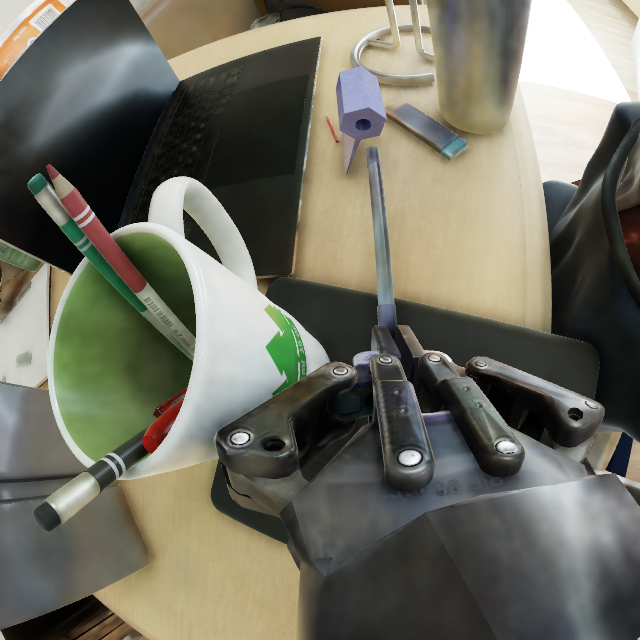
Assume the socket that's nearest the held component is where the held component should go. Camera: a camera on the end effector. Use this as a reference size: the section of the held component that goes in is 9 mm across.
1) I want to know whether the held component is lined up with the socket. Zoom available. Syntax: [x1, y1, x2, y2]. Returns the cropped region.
[300, 100, 400, 200]
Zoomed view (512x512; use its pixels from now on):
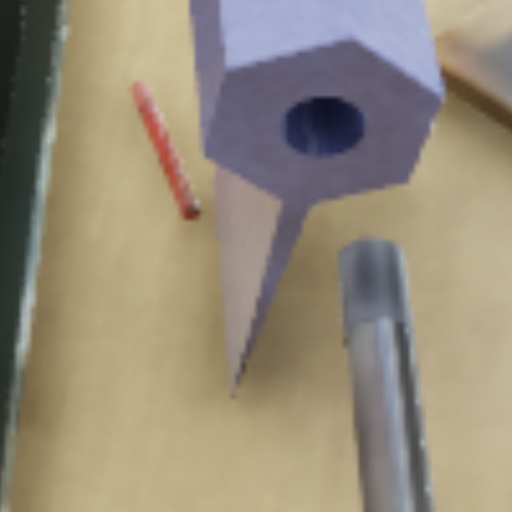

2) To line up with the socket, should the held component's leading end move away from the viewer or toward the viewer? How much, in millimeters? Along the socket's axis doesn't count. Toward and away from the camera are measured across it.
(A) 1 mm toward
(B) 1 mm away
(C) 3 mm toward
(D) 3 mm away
C

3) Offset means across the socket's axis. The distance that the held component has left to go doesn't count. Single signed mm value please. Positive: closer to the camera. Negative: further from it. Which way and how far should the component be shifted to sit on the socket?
3

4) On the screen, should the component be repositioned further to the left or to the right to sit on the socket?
It should be repositioned further to the left.

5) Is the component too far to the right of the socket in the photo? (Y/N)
Y

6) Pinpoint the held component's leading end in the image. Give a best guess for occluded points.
[369, 254]

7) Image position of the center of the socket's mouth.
[322, 127]

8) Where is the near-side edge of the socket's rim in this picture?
[317, 96]

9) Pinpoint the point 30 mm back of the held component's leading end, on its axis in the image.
[390, 430]

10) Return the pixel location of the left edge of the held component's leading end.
[335, 257]

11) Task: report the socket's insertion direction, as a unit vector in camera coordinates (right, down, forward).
[-0.02, -0.97, 0.24]

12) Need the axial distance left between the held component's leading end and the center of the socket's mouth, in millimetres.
23 mm

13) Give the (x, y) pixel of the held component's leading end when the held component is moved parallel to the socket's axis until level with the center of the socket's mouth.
[351, 138]

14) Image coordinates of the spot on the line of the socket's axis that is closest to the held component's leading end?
[339, 243]
